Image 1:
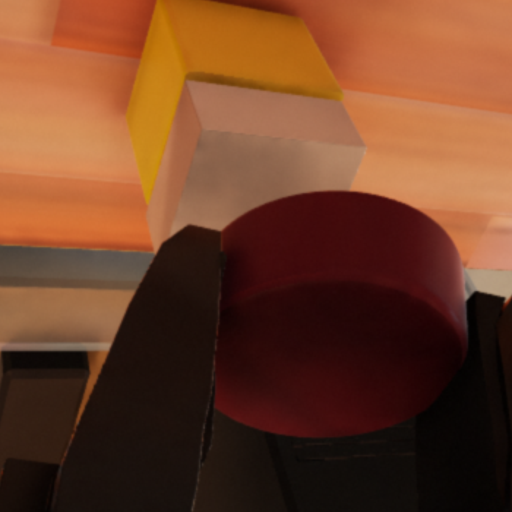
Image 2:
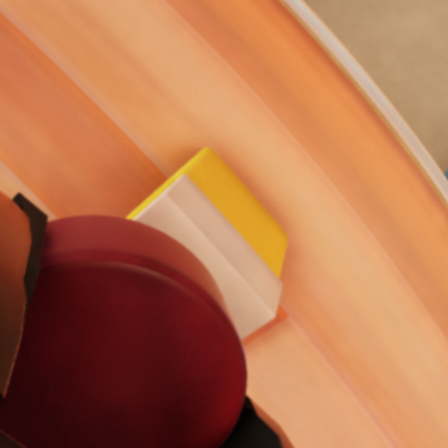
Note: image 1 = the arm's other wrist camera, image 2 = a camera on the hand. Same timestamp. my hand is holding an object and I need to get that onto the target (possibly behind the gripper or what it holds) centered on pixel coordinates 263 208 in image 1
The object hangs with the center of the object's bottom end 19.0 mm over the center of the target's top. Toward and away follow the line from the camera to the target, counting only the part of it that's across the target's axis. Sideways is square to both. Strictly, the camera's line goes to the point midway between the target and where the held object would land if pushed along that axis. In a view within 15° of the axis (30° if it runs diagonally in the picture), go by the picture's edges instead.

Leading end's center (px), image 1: (331, 277)
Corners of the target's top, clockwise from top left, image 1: (200, 127), (369, 146), (315, 276), (156, 270)
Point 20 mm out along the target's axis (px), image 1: (294, 290)
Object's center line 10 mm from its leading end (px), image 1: (333, 330)
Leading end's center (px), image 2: (97, 334)
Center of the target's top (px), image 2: (164, 301)
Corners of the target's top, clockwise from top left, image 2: (59, 288), (165, 191), (277, 317), (162, 394)
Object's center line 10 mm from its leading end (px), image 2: (92, 371)
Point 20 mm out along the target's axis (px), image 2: (129, 358)
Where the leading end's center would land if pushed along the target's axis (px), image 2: (134, 284)
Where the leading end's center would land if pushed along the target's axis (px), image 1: (299, 201)
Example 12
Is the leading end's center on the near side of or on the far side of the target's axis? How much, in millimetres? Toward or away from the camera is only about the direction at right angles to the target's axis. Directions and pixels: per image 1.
2 mm to the far side
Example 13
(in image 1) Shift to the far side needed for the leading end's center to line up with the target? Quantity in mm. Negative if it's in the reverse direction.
-2
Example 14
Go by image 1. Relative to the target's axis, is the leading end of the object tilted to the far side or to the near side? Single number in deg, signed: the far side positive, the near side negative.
-1
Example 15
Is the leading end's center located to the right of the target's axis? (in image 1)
Yes
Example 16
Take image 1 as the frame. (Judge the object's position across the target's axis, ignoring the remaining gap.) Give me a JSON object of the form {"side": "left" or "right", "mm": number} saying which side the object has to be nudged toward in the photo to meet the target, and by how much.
{"side": "left", "mm": 6}
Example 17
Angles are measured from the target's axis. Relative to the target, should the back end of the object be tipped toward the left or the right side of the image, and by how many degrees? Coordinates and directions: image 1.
Toward the right side, 17 degrees
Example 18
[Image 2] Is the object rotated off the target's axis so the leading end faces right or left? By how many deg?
15° left
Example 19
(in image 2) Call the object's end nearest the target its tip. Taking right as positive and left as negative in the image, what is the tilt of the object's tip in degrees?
-15°
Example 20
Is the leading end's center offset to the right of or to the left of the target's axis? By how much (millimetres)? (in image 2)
6 mm left
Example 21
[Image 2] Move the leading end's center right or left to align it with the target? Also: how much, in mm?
6 mm right
